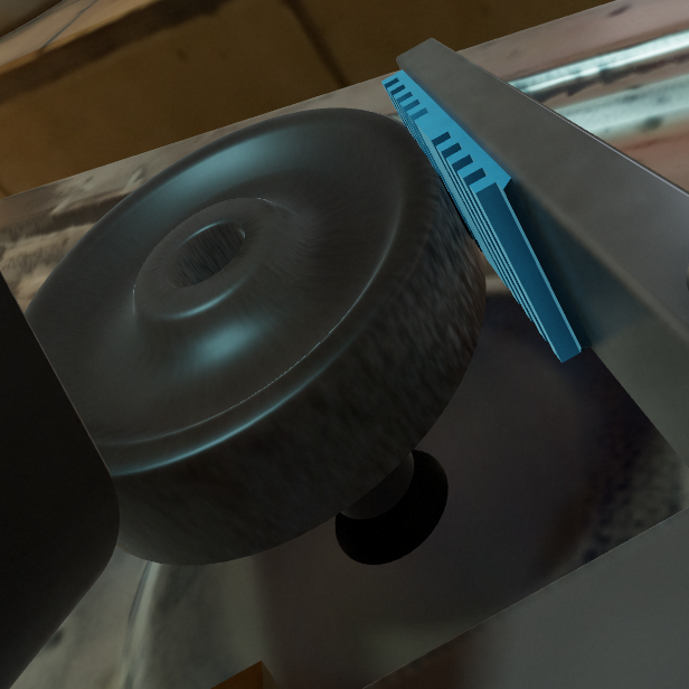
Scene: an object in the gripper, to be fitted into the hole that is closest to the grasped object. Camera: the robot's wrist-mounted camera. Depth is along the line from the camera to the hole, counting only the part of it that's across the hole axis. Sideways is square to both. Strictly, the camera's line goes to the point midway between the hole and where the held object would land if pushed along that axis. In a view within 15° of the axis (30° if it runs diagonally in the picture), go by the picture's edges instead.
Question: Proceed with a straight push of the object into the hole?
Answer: No. Tilt the object's back end 5 degrees away from the camera, pivoting on its lower end. Then slide it straight in.
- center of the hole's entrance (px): x=390, y=504
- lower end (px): x=374, y=480
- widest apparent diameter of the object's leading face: 94 px
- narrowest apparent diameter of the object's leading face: 70 px
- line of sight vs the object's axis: 41 degrees
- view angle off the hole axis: 45 degrees
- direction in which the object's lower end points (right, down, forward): [0.41, 0.73, 0.55]
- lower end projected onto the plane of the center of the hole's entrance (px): x=392, y=502
